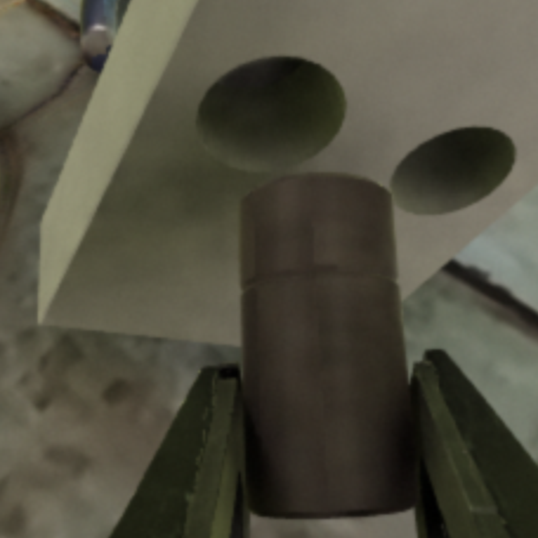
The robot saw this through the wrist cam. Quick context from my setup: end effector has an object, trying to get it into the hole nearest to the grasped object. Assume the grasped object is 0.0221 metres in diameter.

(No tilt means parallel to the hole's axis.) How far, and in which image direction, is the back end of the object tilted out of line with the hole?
10° to the left

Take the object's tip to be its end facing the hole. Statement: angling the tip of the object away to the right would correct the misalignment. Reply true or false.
false

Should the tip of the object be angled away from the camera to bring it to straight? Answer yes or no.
yes

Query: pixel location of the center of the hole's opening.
(272, 119)

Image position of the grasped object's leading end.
(314, 199)

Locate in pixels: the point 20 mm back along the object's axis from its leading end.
(322, 336)

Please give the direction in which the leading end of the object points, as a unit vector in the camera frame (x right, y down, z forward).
[-0.04, -0.97, 0.25]

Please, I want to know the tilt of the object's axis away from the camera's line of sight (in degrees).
70°

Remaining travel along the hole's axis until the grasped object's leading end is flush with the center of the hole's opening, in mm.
17.7 mm

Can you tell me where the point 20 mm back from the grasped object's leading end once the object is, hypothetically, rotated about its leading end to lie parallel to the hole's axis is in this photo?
(345, 317)

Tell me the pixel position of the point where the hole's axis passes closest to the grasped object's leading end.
(292, 204)

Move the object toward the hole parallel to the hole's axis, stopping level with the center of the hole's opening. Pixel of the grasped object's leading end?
(292, 114)
